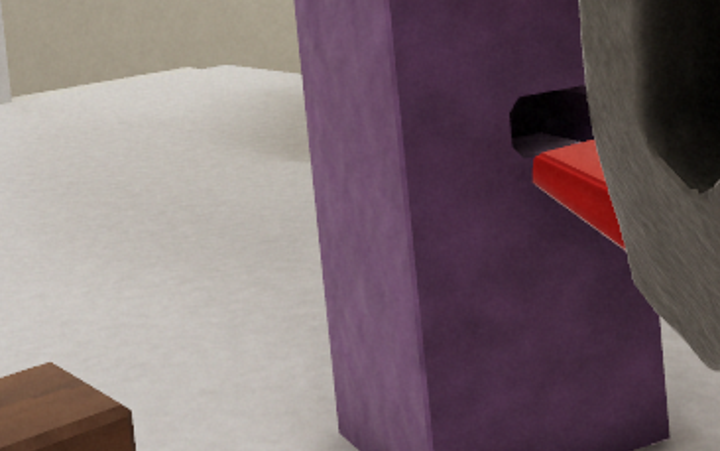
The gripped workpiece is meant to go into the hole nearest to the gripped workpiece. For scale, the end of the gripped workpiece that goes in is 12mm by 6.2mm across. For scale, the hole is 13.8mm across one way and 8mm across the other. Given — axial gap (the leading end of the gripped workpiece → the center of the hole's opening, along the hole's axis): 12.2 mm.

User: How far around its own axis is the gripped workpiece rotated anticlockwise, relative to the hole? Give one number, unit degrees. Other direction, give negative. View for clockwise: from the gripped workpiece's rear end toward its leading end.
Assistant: 1
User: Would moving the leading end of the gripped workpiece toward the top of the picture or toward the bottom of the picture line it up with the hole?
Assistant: Up
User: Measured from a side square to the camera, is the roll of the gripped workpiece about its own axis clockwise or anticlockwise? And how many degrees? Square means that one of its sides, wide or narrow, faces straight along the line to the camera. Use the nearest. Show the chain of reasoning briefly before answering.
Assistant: Across its leading end, its midline runs from [565, 176] to [567, 139]
Square to the camera, that would run from [556, 175] to [576, 141]
So it's rolled about 35° anticlockwise
Answer: Anticlockwise, 35°
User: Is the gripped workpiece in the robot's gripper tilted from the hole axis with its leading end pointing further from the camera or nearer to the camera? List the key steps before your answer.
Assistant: Leading end at [566, 158]
10 mm back along its center line: [624, 191]
If it were straight, that would be at [619, 172]
The difference has a component of 10.6 px further from the camera
At about 7.35 px/mm, that's 10.6 / 7.35 = 1.4 mm
Its rear end leans asin(1.4 / 10) = 8° that way, so its leading end points nearer to the camera
Answer: Nearer
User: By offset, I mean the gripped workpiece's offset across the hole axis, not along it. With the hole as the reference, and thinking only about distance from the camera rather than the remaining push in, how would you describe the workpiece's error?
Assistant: Closer to the camera than the target
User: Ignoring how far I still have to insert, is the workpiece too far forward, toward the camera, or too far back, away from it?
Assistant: It's too far forward.
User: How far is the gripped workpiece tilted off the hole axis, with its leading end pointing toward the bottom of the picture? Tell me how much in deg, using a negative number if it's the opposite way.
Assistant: -11
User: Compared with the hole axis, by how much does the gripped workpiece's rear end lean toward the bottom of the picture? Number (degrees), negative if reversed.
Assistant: 11
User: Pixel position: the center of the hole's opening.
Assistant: [556, 121]
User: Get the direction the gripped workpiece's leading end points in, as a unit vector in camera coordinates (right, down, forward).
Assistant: [-0.47, -0.24, 0.85]
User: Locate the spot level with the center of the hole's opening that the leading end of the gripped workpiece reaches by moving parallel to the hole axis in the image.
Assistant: [510, 143]
